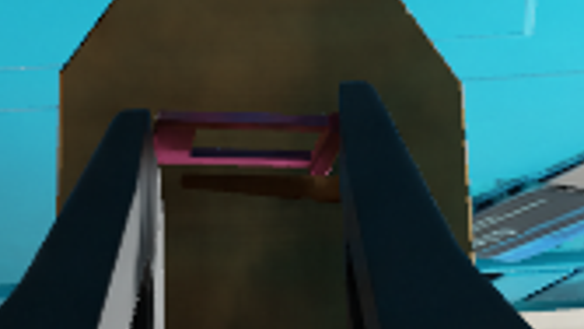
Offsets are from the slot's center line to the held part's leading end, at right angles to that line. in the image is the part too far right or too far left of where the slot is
too far left
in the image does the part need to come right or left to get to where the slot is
right
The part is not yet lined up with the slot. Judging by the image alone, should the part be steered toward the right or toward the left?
Toward the right
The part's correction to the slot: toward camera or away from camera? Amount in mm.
Away from camera, 2.7 mm.
